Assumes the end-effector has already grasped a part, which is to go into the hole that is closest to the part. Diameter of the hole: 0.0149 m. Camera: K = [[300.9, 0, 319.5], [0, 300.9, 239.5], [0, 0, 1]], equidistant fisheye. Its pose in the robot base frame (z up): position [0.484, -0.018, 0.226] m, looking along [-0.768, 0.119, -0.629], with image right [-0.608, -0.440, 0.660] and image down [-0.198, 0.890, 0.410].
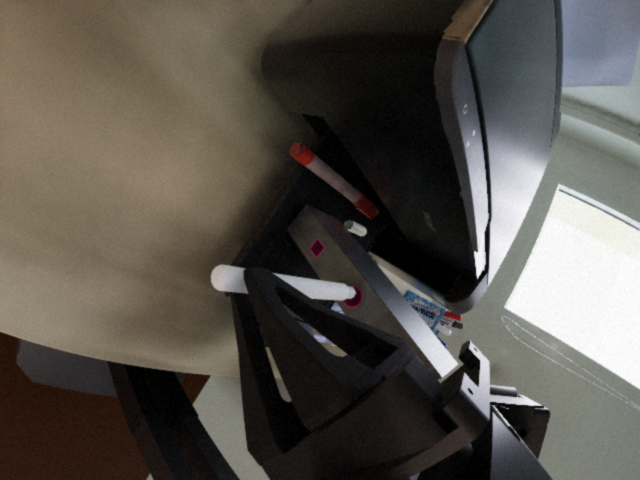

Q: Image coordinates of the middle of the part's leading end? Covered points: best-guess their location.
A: [355, 293]
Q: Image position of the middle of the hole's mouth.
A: [352, 296]
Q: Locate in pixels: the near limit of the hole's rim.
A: [361, 297]
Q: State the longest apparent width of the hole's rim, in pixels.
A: 20 px
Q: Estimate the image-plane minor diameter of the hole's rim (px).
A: 17 px
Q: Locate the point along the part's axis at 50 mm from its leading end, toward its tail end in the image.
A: [312, 288]
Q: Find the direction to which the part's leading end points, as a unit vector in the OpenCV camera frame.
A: [0.61, 0.19, 0.77]
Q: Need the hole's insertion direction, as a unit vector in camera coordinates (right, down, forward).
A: [0.61, 0.20, 0.77]
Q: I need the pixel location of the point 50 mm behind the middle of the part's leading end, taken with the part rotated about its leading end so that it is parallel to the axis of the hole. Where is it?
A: [311, 288]
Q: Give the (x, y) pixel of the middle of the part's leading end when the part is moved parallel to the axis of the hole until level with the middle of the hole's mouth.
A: [355, 293]
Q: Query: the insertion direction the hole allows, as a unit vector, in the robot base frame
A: [-1.00, 0.00, 0.00]
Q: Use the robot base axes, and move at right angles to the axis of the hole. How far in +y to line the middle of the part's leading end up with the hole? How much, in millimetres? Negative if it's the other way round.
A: 3.6
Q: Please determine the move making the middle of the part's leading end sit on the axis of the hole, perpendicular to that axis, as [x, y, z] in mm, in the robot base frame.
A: [0.0, 3.6, -1.1]
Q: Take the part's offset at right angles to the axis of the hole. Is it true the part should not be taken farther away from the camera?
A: No
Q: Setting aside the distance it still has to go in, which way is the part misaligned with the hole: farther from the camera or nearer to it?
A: Nearer
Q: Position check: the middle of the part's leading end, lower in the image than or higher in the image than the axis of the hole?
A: Higher
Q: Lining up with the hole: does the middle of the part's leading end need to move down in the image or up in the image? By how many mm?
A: Down, 2.8 mm
